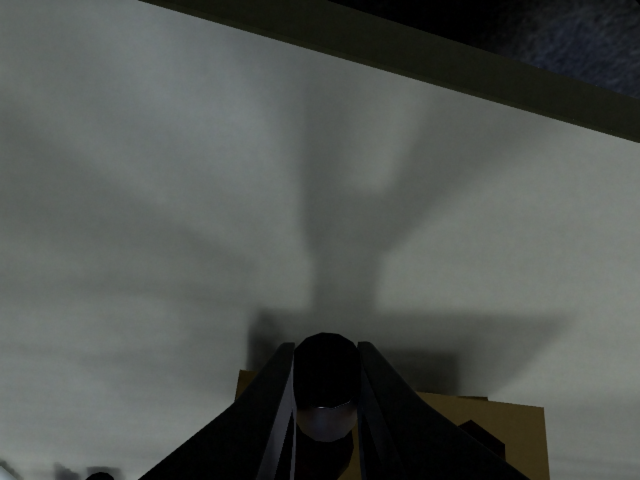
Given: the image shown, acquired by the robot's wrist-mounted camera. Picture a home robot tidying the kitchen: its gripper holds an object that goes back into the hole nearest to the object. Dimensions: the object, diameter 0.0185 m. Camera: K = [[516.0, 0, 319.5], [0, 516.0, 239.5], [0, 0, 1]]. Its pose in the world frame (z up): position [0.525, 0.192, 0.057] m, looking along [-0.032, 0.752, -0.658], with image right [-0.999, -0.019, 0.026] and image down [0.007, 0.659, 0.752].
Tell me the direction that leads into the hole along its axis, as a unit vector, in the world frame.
[0.08, 0.96, -0.27]
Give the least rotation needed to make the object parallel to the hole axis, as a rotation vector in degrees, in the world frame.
[-2, -1, -6]
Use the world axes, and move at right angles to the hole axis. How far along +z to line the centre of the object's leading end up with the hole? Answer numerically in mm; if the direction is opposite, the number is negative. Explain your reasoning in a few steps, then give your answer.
Move right ≈ -3.4 mm, along [-1.00, 0.08, 0.00]
Move down in the image ≈ 9.0 mm, along [0.02, 0.27, 0.96]
z: -3.4 × 0.0 + 9.0 × 0.96 = 8.6 mm
=> +8.6
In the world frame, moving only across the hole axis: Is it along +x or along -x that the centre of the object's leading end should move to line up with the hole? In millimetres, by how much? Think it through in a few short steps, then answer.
Move right ≈ -3.4 mm, along [-1.00, 0.08, 0.00]
Move down in the image ≈ 9.0 mm, along [0.02, 0.27, 0.96]
x: -3.4 × -1.0 + 9.0 × 0.02 = 3.6 mm
=> +x, 3.6 mm
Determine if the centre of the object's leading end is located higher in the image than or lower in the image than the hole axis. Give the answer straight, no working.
Higher
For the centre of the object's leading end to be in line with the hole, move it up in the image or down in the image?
Down
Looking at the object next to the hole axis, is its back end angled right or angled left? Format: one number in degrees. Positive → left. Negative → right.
+6
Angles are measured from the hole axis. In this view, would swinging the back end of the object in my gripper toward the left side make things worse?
Yes
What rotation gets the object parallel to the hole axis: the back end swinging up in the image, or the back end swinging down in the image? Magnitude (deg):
Down, 2 degrees
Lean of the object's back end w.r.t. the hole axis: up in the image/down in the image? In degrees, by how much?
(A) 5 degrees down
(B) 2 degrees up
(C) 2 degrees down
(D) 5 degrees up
B
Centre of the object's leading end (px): [326, 407]
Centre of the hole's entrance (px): [312, 442]
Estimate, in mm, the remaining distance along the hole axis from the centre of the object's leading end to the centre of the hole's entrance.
Unclear from nearly end-on: probably 0 to 9 mm. A side view would settle it.
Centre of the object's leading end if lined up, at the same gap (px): [313, 441]
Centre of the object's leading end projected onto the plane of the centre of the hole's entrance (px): [325, 408]
